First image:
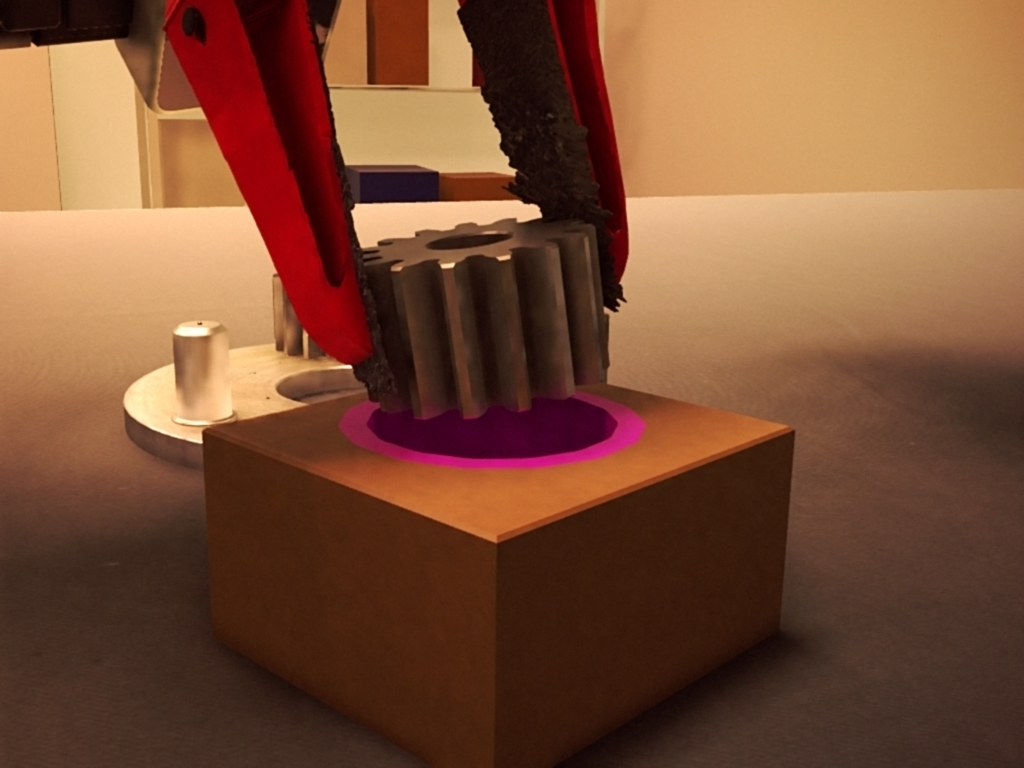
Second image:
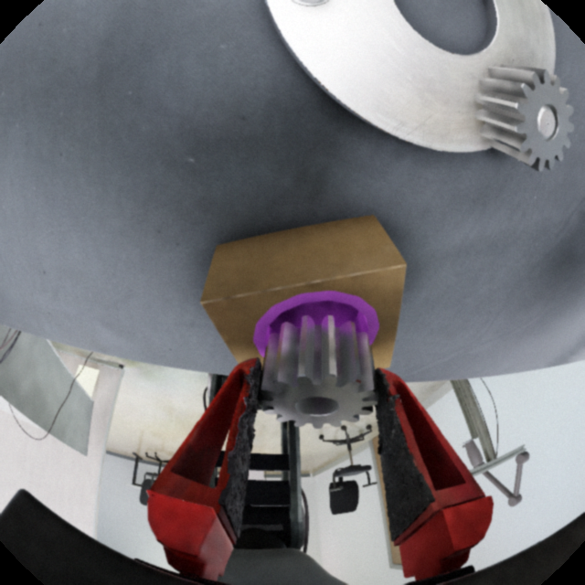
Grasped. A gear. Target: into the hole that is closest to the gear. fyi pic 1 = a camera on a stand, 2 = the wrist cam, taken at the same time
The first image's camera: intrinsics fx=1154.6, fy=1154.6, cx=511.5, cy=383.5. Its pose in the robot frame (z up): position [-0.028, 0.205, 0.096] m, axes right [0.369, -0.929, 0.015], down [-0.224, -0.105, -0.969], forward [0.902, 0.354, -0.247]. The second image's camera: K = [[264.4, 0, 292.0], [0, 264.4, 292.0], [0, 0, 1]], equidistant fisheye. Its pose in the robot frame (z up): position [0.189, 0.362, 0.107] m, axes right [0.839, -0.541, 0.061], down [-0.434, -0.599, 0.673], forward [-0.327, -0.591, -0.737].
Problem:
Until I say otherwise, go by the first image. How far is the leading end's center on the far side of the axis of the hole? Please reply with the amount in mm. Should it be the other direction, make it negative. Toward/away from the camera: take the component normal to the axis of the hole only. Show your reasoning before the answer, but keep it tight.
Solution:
The first image: leading end at [489, 380], hole at [492, 420]
The second image: leading end at [318, 351], hole at [317, 338]
Let g be the gap along the axis, d the offset away from the first image's camera, and s the offset to the right in the first image
s ≈ -0.6 mm
In the first image it looks 7.0 mm out along the axis: 0.96 g + 0.28 d = 7.0
In the second image it looks -0.3 mm across the axis (right is positive): 0.7 d + 0.72 s = -0.3
Solving: g = 7.2 mm, d = 0.2 mm
Final answer: 0.2
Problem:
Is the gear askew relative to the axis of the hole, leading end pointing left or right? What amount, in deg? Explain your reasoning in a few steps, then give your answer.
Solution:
Leading end at [489, 380]
20 mm back along its center line: [473, 268]
If it were straight, that would be at [490, 267]
The difference has a component of 16.6 px left
At about 5.86 px/mm, that's 16.6 / 5.86 = 2.8 mm
Its back end leans asin(2.8 / 20) = 8° that way, so its leading end points right
Final answer: 8° right
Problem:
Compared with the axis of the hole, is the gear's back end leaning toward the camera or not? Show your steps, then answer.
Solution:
If it were straight, the gear would be seen about 76° from end-on
It's seen about 74° from end-on
Its back end leans 76 - 74 = 2° toward the camera, so its leading end points away from the camera
Final answer: Yes
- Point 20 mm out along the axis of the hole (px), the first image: [493, 309]
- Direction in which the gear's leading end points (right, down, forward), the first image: [0.13, 0.95, 0.28]
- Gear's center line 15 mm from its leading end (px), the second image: [318, 383]
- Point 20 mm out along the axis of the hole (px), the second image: [323, 379]
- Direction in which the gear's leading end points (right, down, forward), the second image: [0.08, -0.63, 0.77]
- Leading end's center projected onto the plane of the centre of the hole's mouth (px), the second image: [316, 337]
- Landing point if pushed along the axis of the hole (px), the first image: [488, 420]
